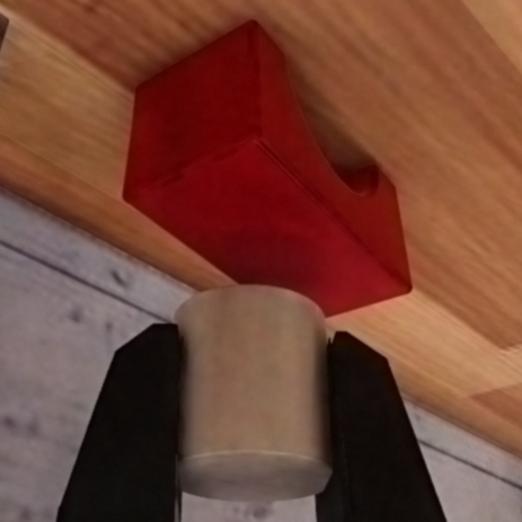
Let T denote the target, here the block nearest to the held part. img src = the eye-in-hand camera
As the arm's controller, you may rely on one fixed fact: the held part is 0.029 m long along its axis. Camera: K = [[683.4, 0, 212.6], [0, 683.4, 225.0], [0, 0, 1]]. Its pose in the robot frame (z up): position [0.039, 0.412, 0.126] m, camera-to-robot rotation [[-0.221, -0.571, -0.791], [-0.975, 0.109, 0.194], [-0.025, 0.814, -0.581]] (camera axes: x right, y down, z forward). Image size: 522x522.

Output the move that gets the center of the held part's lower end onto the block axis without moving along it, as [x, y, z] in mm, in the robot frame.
[3.1, -6.8, 0.0]

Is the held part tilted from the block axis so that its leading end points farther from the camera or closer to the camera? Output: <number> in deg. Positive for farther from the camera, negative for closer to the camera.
0

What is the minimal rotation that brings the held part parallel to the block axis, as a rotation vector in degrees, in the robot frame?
[0, 0, 0]

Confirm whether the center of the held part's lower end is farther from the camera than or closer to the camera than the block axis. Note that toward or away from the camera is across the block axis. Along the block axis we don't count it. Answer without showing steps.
farther

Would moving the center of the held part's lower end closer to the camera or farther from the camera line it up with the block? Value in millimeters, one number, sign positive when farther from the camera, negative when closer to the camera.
-4

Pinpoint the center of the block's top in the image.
(280, 252)

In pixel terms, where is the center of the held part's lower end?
(248, 321)

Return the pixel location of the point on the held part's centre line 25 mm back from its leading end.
(249, 455)

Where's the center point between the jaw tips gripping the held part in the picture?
(248, 355)

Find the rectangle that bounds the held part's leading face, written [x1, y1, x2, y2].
[173, 282, 325, 353]

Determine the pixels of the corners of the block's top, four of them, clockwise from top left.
(117, 201), (256, 134), (416, 294), (295, 330)

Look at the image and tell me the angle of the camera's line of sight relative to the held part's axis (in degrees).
62 deg

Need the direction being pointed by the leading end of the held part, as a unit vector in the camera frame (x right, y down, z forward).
[0.02, -0.81, 0.58]

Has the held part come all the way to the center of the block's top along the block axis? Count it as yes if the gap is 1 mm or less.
no

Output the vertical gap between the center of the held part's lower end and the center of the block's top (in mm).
13 mm

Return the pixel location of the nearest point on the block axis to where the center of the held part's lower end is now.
(282, 310)

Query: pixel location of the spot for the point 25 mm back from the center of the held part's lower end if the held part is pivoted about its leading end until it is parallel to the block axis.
(249, 455)

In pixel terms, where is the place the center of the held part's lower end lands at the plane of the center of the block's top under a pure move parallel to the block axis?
(248, 263)
